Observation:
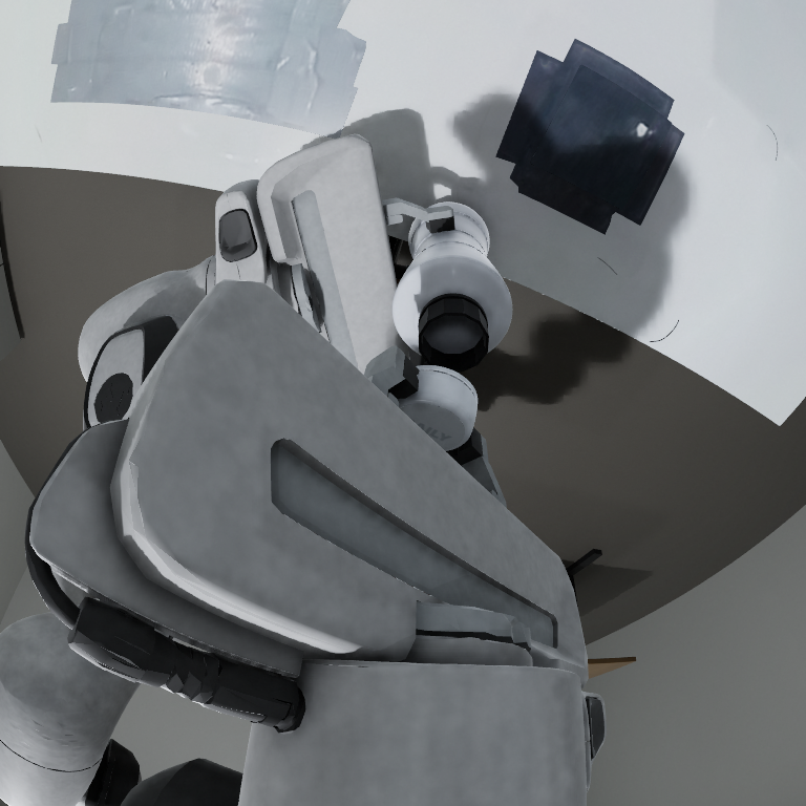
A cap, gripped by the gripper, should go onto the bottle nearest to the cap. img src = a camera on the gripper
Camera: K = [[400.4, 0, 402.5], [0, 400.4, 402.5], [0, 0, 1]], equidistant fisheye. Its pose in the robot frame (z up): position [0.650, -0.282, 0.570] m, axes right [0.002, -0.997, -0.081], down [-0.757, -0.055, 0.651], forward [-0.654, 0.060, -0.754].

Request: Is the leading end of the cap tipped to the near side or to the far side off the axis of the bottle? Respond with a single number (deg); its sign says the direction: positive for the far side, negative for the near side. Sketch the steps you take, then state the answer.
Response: Leading end at (434, 396)
10 mm back along its center line: (430, 413)
If it were straight, that would be at (433, 411)
The difference has a component of 2.3 px to the far side
At about 1.68 px/mm, that's 2.3 / 1.68 = 1.4 mm
Its back end leans asin(1.4 / 10) = 8° that way, so its leading end points to the near side
=> -8
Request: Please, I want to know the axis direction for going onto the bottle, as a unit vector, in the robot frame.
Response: [0.00, 0.00, -1.00]
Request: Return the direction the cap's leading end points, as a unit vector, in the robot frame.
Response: [0.14, -0.13, -0.98]
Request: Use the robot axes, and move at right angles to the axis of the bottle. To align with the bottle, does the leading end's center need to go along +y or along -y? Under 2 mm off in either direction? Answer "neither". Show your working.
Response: Move right ≈ 9.0 mm, along [0.07, -1.00, 0.00]
Move to the far side ≈ -15.2 mm, along [-1.00, -0.07, 0.00]
y: 9.0 × -1.0 + -15.2 × -0.07 = -7.9 mm
=> -y
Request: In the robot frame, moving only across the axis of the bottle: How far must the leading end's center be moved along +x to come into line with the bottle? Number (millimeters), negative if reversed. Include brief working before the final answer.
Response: Move right ≈ 9.0 mm, along [0.07, -1.00, 0.00]
Move to the far side ≈ -15.2 mm, along [-1.00, -0.07, 0.00]
x: 9.0 × 0.07 + -15.2 × -1.0 = 15.8 mm
=> 15.8
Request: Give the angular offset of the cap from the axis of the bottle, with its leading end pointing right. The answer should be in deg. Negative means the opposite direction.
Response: 8
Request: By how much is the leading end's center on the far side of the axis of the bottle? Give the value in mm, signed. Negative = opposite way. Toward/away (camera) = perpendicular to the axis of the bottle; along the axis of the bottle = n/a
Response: 15.2
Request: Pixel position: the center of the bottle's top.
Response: (453, 343)
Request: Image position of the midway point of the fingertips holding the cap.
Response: (430, 399)
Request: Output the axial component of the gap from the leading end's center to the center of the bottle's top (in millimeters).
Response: 21.1
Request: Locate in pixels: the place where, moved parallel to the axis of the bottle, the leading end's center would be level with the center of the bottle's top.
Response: (435, 369)
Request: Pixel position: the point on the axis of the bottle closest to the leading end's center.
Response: (454, 369)
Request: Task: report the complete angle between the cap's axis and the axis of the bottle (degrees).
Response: 11
